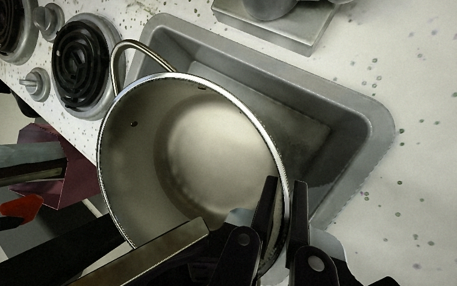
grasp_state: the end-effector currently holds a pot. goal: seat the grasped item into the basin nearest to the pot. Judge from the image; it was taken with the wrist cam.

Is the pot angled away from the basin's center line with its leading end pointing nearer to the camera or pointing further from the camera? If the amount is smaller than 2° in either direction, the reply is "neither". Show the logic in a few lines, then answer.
Leading end at (215, 160)
50 mm back along its center line: (181, 183)
If it were straight, that would be at (183, 174)
The difference has a component of 3.8 px further from the camera
At about 1.3 px/mm, that's 3.8 / 1.3 = 2.9 mm
Its tail end leans asin(2.9 / 50) = 3° that way, so its leading end points nearer to the camera
Answer: Nearer
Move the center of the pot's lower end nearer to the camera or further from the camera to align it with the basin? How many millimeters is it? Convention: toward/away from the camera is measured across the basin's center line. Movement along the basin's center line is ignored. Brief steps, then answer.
Leading end at (215, 160), basin at (206, 140)
Gap along the axis ≈ 11.5 mm
Pushed straight in, it lands at (220, 158)
Its miss has a component of 9.8 px nearer to the camera
Scale that way ≈ 0.92 px/mm
Offset = 9.8 / 0.92 = 10.7 mm
Answer: Further, 10.7 mm
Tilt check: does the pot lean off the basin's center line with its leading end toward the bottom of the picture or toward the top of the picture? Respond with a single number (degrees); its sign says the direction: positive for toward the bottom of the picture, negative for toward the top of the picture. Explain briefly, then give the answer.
Leading end at (215, 160)
50 mm back along its center line: (181, 183)
If it were straight, that would be at (183, 174)
The difference has a component of 8.4 px toward the bottom of the picture
At about 1.58 px/mm, that's 8.4 / 1.58 = 5.3 mm
Its tail end leans asin(5.3 / 50) = 6° that way, so its leading end points toward the top of the picture
Answer: -6
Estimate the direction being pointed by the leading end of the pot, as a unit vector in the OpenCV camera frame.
[0.38, -0.18, 0.91]
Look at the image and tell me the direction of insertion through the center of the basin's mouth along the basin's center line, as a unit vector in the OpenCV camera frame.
[0.36, -0.07, 0.93]
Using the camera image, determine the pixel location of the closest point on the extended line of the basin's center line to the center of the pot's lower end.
(200, 141)
